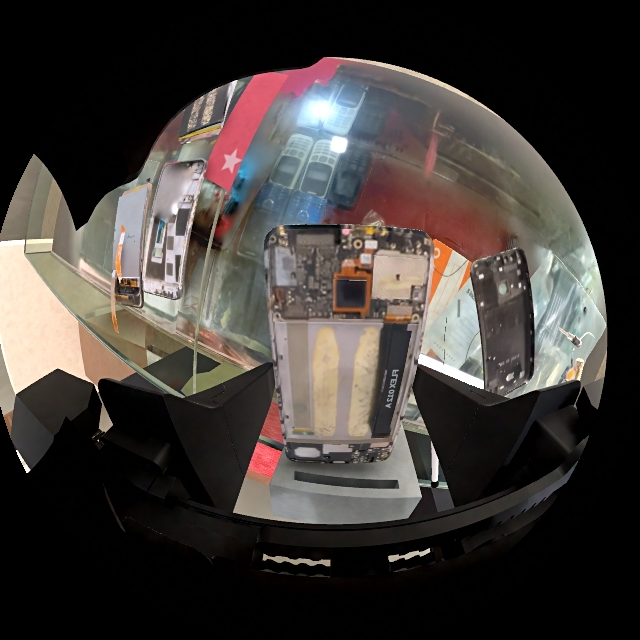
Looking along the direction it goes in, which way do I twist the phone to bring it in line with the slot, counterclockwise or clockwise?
Twist it 5° clockwise.
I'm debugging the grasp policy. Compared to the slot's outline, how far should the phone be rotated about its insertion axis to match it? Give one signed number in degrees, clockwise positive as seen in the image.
5°
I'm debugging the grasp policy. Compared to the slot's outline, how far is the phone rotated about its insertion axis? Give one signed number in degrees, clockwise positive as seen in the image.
-5°
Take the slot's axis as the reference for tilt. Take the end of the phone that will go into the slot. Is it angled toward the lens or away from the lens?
Away from the lens
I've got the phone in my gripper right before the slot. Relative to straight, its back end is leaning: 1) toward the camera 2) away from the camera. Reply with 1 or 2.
1
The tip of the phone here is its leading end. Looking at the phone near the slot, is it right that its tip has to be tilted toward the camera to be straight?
Yes
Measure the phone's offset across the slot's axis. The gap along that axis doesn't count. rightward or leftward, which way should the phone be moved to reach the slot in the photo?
rightward
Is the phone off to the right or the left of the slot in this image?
The left
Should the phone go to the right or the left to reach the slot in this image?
The right
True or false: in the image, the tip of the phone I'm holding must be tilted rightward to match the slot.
False
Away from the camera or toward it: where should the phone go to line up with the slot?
Toward it
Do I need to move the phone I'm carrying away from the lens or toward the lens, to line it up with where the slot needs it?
I need to move it toward the lens.
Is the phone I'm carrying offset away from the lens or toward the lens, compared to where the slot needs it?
It's offset away from the lens.
